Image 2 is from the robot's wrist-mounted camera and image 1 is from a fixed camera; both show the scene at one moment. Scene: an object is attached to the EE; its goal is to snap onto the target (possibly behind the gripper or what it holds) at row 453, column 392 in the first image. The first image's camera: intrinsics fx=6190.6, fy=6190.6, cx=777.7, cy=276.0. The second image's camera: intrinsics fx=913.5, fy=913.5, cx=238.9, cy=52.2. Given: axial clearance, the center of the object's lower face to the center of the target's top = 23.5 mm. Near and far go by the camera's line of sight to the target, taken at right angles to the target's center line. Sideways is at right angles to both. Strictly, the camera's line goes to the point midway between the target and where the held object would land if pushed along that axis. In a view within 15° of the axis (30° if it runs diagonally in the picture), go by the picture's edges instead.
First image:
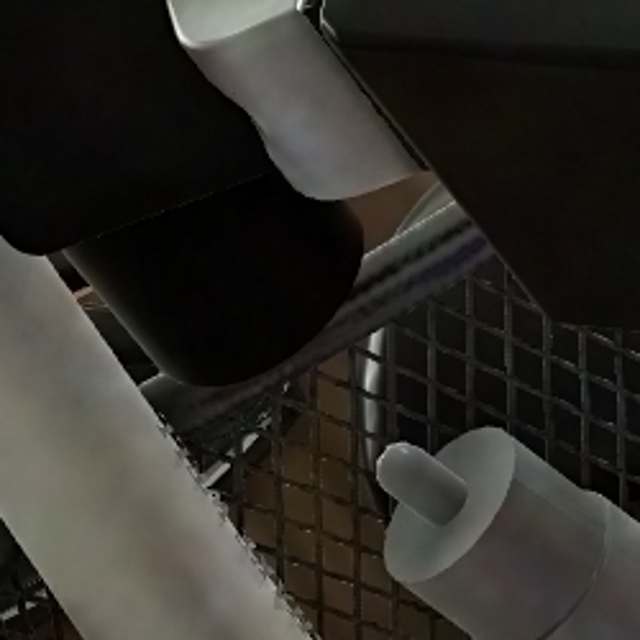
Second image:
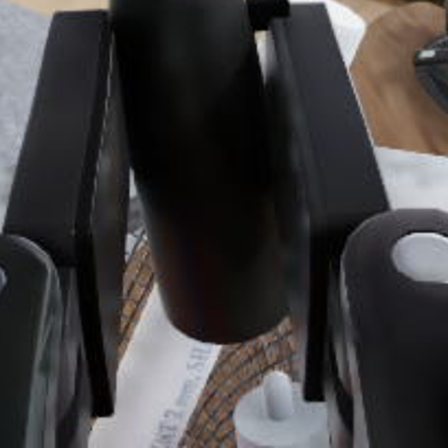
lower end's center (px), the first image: [257, 289]
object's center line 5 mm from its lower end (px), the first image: [221, 247]
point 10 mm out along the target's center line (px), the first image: [336, 363]
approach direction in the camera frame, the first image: [0.39, 0.70, 0.60]
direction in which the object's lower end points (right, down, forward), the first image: [0.47, 0.62, 0.63]
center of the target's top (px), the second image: [276, 378]
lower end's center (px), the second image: [230, 288]
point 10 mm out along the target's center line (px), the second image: [275, 338]
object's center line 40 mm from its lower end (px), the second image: [182, 36]
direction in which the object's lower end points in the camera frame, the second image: [0.13, 0.83, 0.55]
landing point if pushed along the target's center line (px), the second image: [237, 387]
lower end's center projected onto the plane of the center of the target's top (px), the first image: [393, 505]
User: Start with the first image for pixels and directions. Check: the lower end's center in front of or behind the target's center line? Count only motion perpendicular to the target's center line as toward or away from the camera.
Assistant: in front
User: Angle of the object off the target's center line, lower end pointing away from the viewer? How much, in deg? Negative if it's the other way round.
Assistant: 2
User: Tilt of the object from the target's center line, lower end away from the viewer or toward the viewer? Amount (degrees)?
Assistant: away, 2°
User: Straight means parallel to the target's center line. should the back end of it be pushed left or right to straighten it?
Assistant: right
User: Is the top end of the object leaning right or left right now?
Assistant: Left
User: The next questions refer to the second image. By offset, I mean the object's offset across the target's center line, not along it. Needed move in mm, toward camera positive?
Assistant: -1.2 mm
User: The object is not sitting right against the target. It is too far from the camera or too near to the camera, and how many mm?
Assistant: Too near to the camera, by 1.2 mm.
